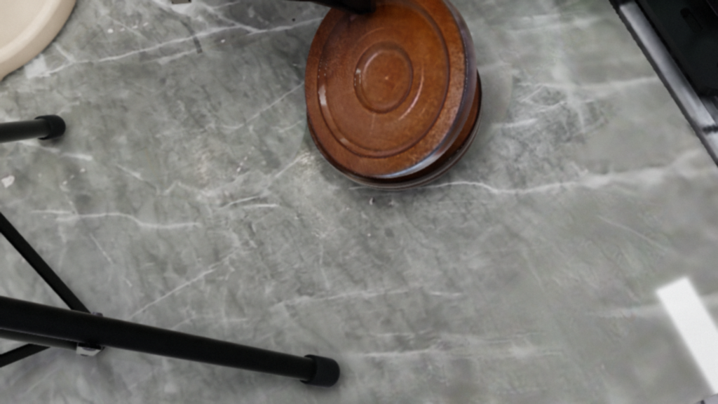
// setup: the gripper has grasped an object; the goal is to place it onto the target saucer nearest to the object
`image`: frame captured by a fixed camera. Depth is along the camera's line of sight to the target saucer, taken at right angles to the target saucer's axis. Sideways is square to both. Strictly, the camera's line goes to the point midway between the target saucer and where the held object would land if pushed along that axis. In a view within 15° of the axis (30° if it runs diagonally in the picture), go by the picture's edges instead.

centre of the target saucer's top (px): (391, 98)
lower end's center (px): (391, 80)
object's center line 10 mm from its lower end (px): (380, 78)
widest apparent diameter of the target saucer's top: 180 px
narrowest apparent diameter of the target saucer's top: 159 px
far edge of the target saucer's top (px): (359, 28)
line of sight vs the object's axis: 35°
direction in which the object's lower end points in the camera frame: [0.60, -0.03, 0.80]
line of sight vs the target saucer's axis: 27°
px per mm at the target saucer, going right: 1.6
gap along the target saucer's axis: 41.2 mm
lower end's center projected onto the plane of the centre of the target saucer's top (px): (403, 108)

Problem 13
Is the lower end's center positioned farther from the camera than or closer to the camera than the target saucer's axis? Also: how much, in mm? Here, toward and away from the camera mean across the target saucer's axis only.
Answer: closer, 10.0 mm

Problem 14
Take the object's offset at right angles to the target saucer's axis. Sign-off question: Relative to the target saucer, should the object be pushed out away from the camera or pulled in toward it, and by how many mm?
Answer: Out away from the camera, 10.0 mm

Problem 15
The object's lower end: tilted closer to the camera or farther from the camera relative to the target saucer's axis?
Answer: farther

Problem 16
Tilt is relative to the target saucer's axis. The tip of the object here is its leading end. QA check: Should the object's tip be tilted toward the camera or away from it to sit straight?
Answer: The tip should be tilted 6° toward the camera.

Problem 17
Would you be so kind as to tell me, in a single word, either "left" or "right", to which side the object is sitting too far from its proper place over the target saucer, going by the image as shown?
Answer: right

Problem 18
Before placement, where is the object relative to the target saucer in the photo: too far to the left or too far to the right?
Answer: It's too far to the right.

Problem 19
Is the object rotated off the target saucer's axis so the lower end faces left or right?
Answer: right

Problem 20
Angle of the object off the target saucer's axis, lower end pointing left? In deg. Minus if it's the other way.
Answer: -28
